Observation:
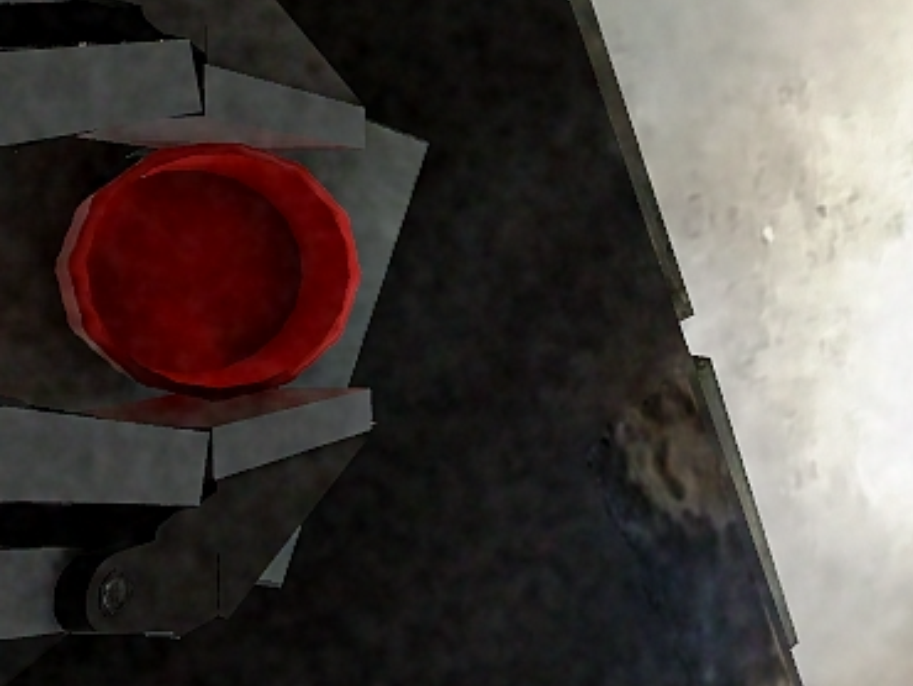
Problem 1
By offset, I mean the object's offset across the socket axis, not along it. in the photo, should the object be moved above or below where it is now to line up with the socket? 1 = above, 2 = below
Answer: 1
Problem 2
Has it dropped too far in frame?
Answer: Yes
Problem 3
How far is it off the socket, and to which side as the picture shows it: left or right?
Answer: 2 mm to the left
